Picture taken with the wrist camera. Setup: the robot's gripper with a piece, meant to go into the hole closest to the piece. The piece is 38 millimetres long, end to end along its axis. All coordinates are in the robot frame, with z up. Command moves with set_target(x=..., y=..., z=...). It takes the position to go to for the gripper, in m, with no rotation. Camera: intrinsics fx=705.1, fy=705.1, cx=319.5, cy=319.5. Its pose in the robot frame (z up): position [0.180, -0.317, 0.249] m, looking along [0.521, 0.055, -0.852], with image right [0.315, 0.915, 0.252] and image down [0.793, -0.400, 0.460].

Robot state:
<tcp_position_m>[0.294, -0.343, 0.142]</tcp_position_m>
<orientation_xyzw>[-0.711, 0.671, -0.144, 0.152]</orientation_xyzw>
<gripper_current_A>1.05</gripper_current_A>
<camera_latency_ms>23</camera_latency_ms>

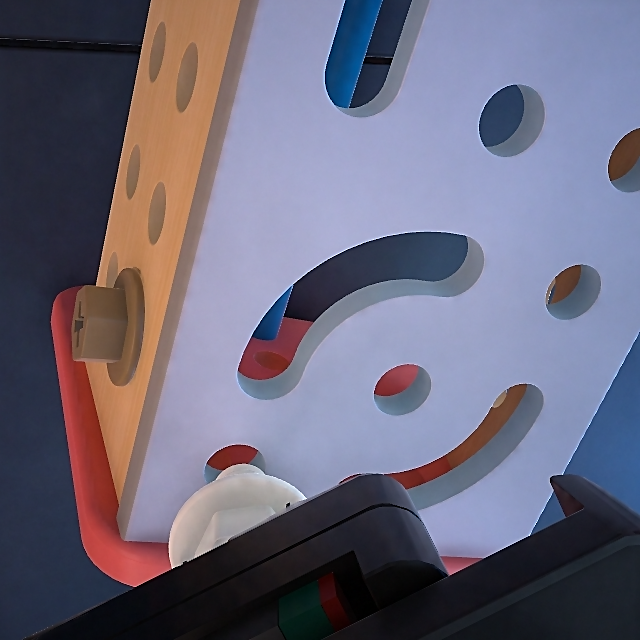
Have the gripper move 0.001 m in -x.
set_target(x=0.293, y=-0.343, z=0.142)

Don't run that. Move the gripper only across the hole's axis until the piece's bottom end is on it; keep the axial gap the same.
set_target(x=0.290, y=-0.343, z=0.142)
